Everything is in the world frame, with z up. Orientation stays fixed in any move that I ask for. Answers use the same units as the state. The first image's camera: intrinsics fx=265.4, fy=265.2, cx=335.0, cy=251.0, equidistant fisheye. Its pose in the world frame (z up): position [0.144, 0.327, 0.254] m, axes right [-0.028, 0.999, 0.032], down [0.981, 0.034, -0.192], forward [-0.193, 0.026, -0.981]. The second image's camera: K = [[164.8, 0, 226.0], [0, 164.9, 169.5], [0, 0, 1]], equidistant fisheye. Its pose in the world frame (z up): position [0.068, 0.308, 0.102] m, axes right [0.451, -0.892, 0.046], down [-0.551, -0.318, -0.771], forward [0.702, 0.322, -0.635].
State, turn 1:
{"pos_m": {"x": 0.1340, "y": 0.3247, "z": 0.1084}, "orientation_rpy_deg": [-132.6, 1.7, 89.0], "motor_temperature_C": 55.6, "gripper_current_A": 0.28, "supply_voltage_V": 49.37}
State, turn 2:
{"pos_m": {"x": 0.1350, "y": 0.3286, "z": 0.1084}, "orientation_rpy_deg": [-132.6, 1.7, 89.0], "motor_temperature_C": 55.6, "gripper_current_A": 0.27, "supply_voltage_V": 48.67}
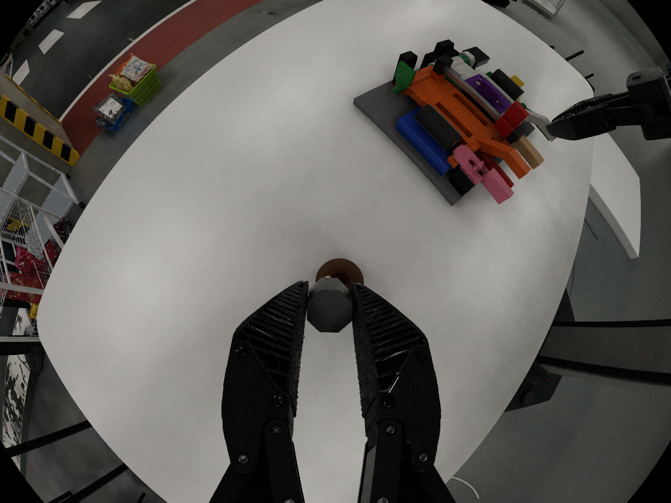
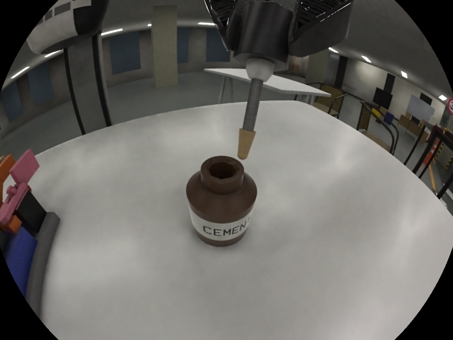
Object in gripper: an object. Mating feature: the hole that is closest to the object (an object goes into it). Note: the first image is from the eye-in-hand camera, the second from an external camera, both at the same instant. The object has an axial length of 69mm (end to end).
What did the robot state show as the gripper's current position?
{"x": 0.1350, "y": 0.3286, "z": 0.1084}
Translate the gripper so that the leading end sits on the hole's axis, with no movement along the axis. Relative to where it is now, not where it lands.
{"x": 0.0008, "y": 0.0098, "z": 0.0000}
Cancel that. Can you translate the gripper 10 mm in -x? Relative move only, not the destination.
{"x": -0.0100, "y": 0.0000, "z": 0.0000}
